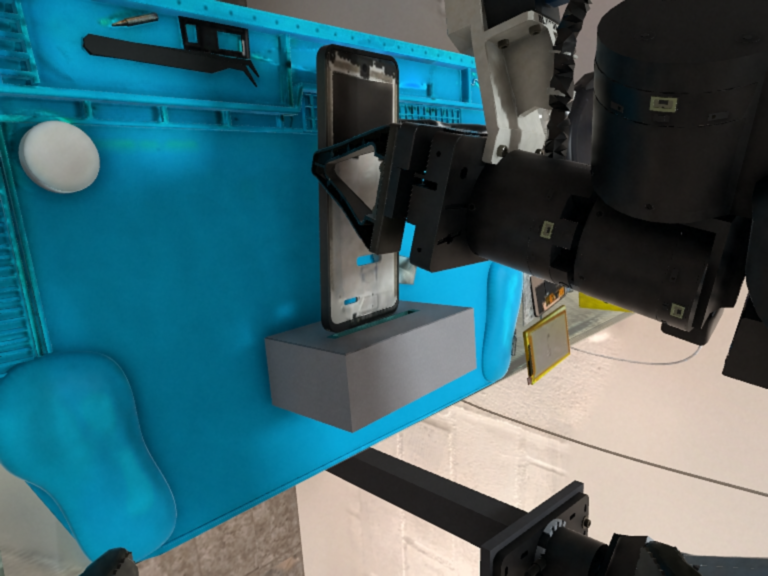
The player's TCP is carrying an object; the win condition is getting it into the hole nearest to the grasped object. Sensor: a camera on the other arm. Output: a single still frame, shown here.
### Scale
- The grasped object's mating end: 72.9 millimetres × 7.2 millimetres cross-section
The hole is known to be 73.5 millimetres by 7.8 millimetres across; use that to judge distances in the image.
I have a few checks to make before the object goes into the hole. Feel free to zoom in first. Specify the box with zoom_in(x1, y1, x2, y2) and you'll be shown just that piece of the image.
zoom_in(160, 40, 570, 450)
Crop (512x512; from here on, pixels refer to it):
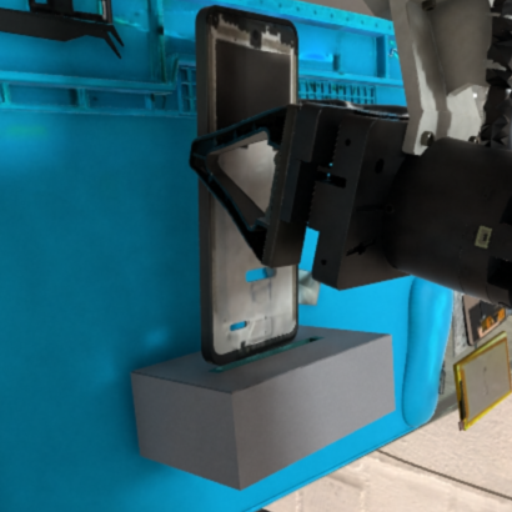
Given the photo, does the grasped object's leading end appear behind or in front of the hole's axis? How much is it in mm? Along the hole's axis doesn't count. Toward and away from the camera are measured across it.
Unclear from this view: somewhere between 6 mm in front and 7 mm behind. I'd look again from closer, or from another side.
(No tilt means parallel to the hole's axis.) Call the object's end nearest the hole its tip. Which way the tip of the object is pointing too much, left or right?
It points too much to the left.
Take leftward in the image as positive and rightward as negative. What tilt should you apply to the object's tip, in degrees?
-4°
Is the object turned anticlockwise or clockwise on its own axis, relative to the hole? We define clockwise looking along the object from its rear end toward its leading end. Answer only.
anticlockwise
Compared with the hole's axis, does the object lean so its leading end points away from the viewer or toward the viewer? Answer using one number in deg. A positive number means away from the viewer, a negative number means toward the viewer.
1
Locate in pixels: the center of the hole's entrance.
[270, 352]
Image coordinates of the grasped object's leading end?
[253, 352]
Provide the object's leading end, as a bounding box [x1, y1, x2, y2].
[206, 340, 294, 367]
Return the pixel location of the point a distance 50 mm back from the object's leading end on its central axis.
[251, 258]
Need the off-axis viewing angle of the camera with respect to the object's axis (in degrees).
75°
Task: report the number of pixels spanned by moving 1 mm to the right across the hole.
1.9
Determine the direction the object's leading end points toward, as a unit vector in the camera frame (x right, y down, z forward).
[0.01, 0.98, 0.19]
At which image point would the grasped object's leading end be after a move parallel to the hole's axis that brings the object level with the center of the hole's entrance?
[253, 355]
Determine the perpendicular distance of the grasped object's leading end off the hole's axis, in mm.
10 mm
